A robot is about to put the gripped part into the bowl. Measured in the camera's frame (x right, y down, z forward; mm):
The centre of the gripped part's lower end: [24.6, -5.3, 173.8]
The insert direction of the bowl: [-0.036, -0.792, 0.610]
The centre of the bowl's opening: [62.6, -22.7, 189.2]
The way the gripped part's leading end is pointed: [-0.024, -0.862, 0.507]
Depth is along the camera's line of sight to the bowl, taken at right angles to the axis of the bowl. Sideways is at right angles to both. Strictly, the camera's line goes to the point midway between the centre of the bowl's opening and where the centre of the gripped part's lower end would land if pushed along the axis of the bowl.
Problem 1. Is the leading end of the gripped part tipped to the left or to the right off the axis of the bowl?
Right
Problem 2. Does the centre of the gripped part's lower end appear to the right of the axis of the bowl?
No
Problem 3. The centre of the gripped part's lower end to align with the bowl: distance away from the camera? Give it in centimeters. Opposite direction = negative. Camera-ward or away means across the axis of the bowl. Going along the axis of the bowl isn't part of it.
1.45
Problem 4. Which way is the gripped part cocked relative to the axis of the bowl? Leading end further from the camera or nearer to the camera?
Nearer
